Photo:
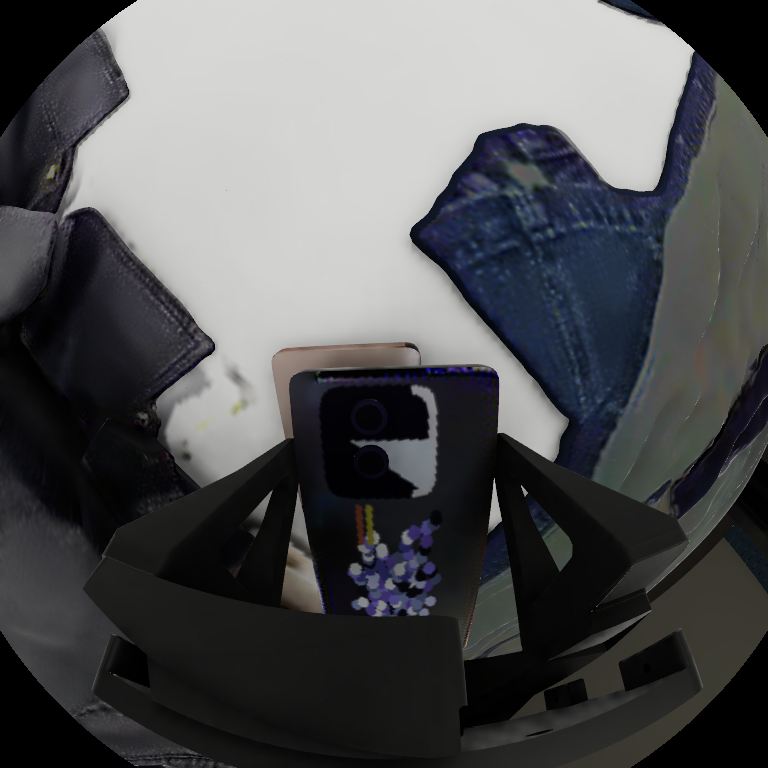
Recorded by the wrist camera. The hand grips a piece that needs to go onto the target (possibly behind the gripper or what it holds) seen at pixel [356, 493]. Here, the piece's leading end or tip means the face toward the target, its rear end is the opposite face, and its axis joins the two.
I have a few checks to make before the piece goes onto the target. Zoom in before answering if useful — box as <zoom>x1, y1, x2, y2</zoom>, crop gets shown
<zoom>200, 300, 660, 760</zoom>
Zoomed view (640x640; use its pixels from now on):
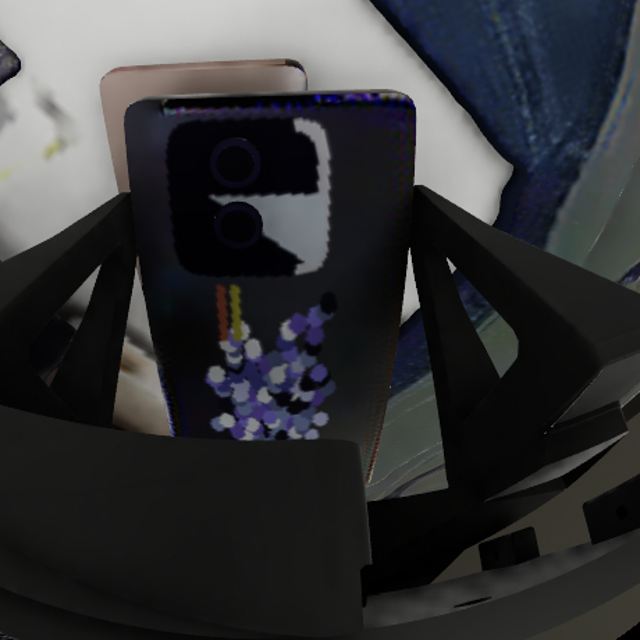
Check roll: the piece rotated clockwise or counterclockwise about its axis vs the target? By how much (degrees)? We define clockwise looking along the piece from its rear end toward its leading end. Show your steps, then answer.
Across its leading end, its midline runs from (159, 340) to (391, 335)
Matched to the target, that would run from (159, 340) to (391, 335)
So it's rolled about 0°
Answer: 0°
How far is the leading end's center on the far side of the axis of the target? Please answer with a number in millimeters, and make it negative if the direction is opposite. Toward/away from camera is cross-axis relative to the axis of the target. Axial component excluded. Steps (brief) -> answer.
Leading end at (275, 343), target at (218, 269)
Gap along the axis ≈ 38.5 mm
Pushed straight on, it lands at (274, 268)
Its miss has a component of 5.0 px toward the camera
Scale that way ≈ 1.88 px/mm
Offset = 5.0 / 1.88 = 2.7 mm
Answer: -2.7
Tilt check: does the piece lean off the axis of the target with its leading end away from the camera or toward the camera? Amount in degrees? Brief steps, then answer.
If it were straight, the piece would be seen about 51° from end-on
It's seen about 38° from end-on
Its rear end leans 51 - 38 = 13° toward the camera, so its leading end points away from the camera
Answer: away, 13°
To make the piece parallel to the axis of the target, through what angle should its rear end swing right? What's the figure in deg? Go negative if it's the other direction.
1
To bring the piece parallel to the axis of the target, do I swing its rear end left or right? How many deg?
right, 1°
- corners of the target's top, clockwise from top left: (94, 74), (308, 64), (302, 382), (167, 380)
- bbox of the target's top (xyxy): [94, 64, 308, 382]
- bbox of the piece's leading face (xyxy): [130, 88, 408, 476]
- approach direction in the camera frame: [0.03, -0.36, 0.93]
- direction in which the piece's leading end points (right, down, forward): [0.03, -0.15, 0.99]
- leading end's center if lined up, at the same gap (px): (207, 343)
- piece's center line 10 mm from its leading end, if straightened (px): (275, 367)
